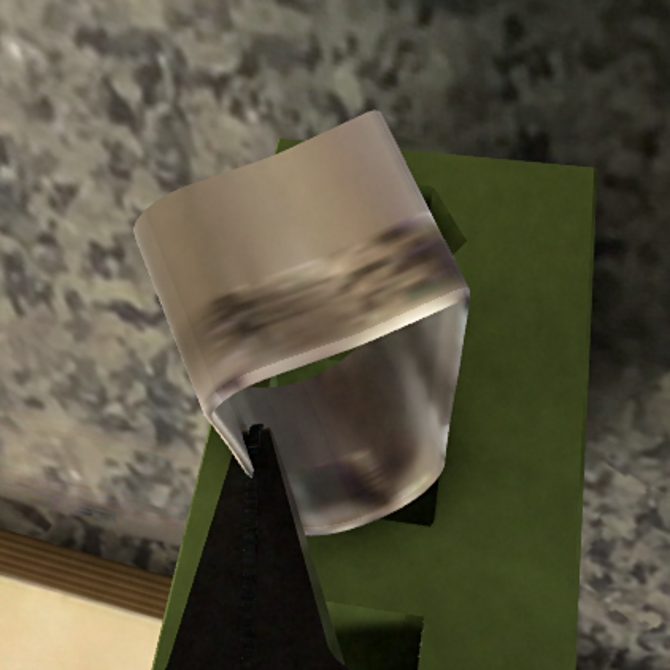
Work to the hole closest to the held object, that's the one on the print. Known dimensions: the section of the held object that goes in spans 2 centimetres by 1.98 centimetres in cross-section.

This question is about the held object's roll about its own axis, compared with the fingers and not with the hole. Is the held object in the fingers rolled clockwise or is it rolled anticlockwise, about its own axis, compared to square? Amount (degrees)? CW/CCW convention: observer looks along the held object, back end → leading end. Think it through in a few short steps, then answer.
Across its leading end, its midline runs from (304, 464) to (376, 435)
Square in the fingers, that would run from (302, 453) to (379, 445)
So it's rolled about 17° anticlockwise
Answer: Anticlockwise, 17°

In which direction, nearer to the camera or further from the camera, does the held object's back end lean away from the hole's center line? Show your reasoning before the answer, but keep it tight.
If it were straight, the held object would be seen about 33° from end-on
It's seen about 18° from end-on
Its back end leans 33 - 18 = 15° nearer to the camera, so its leading end points further from the camera
Answer: Nearer

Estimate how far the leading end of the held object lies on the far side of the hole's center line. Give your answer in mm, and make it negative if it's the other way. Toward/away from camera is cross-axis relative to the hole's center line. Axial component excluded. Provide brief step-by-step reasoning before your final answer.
Leading end at (340, 449), hole at (351, 435)
Gap along the axis ≈ 7.1 mm
Pushed straight in, it lands at (339, 480)
Its miss has a component of 45.4 px nearer to the camera
Scale that way ≈ 6.63 px/mm
Offset = 45.4 / 6.63 = 6.8 mm
Answer: -6.8

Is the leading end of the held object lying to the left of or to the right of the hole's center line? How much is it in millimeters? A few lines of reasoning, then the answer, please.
Leading end at (340, 449), hole at (351, 435)
Gap along the axis ≈ 7.1 mm
Pushed straight in, it lands at (339, 480)
Its miss has a component of 10.1 px to the left
Scale that way ≈ 7.92 px/mm
Offset = 10.1 / 7.92 = 1.3 mm
Answer: Left, 1.3 mm

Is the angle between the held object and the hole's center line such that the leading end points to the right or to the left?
Right

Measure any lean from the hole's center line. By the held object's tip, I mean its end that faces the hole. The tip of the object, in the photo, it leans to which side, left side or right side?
right

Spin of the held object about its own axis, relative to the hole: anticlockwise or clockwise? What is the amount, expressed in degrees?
Anticlockwise, 30°

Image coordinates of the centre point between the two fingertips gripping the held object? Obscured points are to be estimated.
(260, 407)

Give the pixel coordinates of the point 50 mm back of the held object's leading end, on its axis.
(296, 281)

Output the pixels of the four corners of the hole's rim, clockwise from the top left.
(275, 352), (452, 374), (434, 527), (244, 499)

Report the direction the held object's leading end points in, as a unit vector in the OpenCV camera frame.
[0.19, 0.38, 0.91]

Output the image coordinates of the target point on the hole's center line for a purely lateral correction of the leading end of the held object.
(352, 404)
